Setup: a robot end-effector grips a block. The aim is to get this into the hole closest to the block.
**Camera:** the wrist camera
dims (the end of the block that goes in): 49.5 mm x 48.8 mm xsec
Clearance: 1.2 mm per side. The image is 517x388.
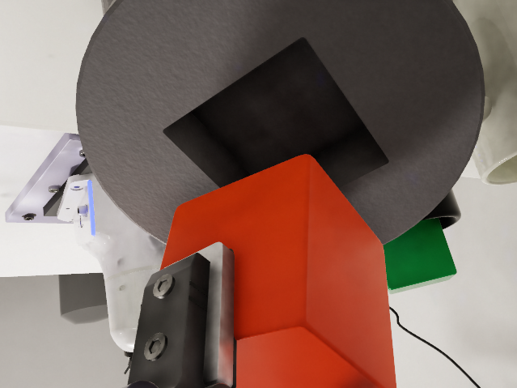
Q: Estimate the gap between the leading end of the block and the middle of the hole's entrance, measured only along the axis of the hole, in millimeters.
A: 12.6 mm

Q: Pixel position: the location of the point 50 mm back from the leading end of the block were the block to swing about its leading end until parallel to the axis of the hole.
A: [289, 371]

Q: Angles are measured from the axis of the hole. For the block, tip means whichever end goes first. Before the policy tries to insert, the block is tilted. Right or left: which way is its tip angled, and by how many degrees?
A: Right, 5 degrees

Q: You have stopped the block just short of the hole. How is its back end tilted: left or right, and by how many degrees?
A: Left, 5°

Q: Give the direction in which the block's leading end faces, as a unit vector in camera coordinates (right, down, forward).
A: [0.08, -0.76, 0.65]

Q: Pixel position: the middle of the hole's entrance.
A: [278, 146]

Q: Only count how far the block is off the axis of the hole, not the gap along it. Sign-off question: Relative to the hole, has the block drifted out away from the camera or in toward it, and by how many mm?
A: Out away from the camera, 21.9 mm

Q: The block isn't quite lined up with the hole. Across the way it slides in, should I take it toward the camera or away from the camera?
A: toward

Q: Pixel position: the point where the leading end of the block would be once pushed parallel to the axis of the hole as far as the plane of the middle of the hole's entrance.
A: [280, 198]

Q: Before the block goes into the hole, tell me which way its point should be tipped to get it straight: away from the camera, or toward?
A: Away

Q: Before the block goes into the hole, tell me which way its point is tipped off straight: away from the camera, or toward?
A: Toward

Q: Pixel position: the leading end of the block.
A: [281, 225]

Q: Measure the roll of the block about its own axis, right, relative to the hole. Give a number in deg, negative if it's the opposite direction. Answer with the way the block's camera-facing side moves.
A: 2
